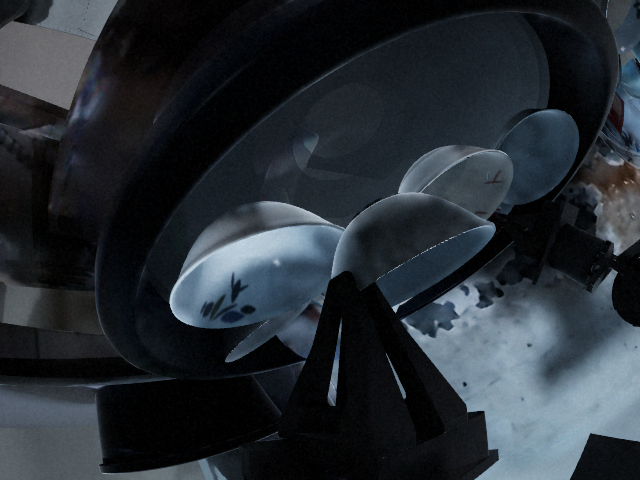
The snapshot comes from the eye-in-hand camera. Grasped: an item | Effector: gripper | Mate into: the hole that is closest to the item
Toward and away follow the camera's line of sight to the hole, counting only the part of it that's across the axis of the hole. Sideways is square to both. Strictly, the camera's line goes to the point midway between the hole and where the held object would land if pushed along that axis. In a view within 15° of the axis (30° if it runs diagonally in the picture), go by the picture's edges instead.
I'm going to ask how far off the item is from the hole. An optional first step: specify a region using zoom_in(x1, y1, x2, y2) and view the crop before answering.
zoom_in(140, 0, 510, 370)
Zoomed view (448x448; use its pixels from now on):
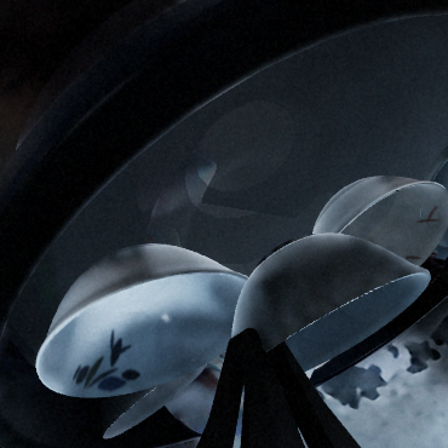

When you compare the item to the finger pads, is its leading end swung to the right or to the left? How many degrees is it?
left, 15 degrees

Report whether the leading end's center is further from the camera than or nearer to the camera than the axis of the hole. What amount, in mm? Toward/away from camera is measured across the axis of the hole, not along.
further, 14 mm

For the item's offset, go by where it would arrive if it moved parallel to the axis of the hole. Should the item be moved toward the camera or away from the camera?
toward the camera

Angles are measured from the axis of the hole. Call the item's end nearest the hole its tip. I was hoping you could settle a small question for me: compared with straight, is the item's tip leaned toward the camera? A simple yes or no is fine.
Yes

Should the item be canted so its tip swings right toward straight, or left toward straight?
Left

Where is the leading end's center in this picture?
(289, 261)

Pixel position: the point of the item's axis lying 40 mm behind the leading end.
(326, 327)

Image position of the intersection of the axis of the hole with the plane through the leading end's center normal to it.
(309, 231)

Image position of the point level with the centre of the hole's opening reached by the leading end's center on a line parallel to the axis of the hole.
(243, 193)
